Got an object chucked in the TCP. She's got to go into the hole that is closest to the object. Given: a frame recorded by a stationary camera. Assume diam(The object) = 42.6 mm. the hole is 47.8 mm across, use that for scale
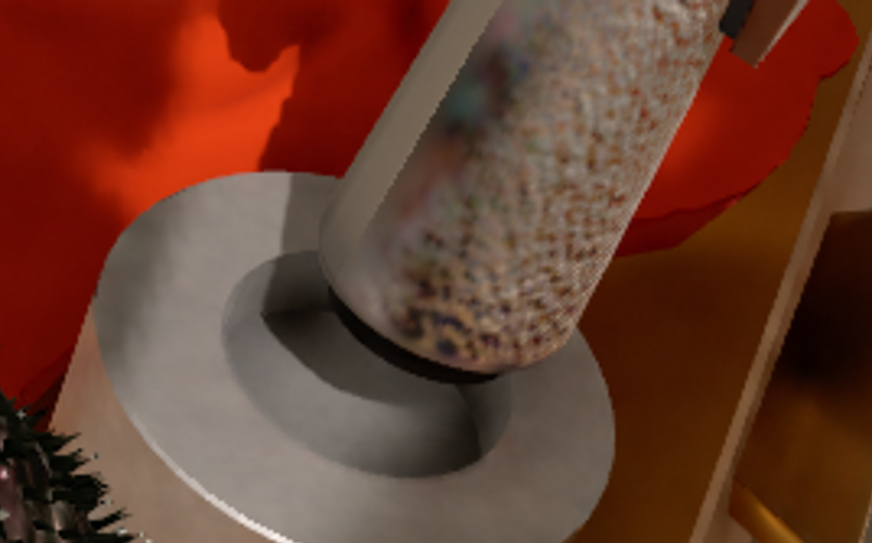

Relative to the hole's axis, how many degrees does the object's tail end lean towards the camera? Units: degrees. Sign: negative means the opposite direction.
-7
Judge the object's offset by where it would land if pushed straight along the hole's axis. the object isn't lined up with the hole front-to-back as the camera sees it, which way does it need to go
forward, toward the camera
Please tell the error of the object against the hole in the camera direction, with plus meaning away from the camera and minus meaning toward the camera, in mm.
+7.7 mm
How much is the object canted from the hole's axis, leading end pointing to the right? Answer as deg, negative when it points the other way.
-2
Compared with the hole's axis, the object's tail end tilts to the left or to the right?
Right
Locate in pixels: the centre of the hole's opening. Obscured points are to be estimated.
(371, 360)
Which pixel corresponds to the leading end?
(422, 319)
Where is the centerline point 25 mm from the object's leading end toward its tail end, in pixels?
(488, 201)
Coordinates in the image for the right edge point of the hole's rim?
(507, 427)
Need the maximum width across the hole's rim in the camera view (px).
307
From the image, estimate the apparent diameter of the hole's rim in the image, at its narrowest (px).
204
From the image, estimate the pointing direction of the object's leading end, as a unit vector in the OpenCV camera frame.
[-0.50, 0.67, 0.55]
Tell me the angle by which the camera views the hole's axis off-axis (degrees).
47
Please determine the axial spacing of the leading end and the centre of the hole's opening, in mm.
5.9
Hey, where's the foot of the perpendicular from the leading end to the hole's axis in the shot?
(383, 335)
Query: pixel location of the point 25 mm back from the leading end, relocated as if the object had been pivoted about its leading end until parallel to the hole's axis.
(478, 209)
